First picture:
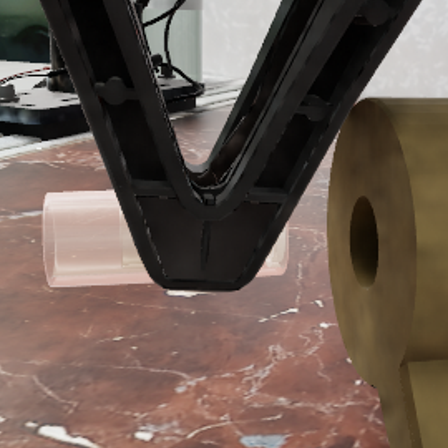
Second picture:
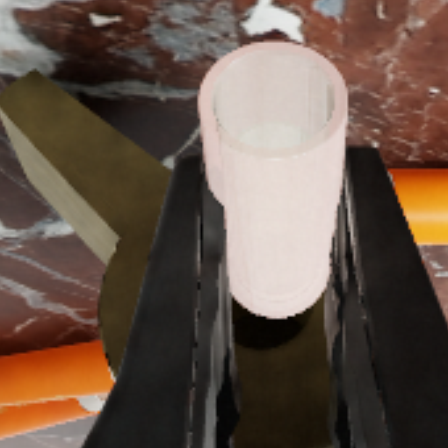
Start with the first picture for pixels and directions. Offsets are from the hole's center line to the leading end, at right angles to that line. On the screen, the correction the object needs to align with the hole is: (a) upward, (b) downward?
(b) downward
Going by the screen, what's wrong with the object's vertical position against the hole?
It's high
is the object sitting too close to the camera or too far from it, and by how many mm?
too far from the camera, 2 mm
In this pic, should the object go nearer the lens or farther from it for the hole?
Nearer
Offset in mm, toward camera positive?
-2 mm
